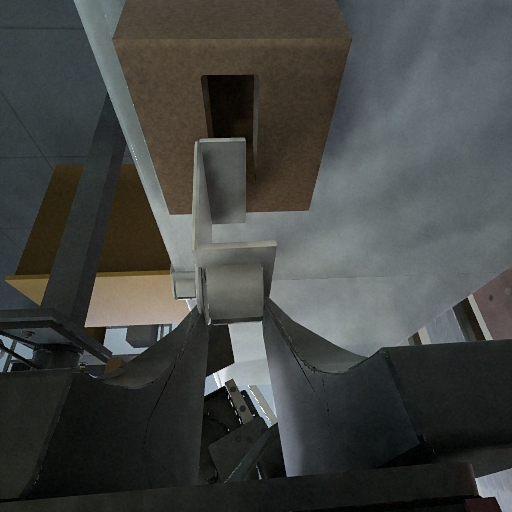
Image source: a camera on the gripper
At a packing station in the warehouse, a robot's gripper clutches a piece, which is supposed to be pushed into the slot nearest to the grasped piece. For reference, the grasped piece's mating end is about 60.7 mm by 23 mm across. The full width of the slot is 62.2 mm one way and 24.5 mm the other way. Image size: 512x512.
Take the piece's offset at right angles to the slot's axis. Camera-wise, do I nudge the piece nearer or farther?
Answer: nearer
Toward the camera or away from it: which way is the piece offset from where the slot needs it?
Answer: Away
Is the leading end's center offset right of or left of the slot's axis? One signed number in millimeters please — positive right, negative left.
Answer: -5.0
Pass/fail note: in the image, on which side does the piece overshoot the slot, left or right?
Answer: Left
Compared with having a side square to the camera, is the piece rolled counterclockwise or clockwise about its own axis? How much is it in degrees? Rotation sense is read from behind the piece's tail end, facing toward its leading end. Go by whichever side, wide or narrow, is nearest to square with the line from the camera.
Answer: counterclockwise, 2 deg
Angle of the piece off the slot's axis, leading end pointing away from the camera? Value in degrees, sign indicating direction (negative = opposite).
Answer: 0
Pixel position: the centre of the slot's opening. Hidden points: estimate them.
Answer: [232, 137]
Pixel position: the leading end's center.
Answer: [223, 185]
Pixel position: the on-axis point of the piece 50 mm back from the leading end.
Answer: [226, 267]
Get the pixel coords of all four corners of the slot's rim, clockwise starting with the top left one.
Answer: [200, 75], [259, 74], [256, 181], [213, 182]
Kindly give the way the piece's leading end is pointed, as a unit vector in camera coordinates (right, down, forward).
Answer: [-0.08, -0.85, 0.52]
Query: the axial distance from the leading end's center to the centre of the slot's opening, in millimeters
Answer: 12.7 mm
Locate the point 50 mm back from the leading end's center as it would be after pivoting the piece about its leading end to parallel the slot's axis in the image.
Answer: [224, 267]
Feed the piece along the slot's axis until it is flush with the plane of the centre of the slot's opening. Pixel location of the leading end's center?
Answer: [223, 168]
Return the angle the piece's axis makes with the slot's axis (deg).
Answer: 1 deg
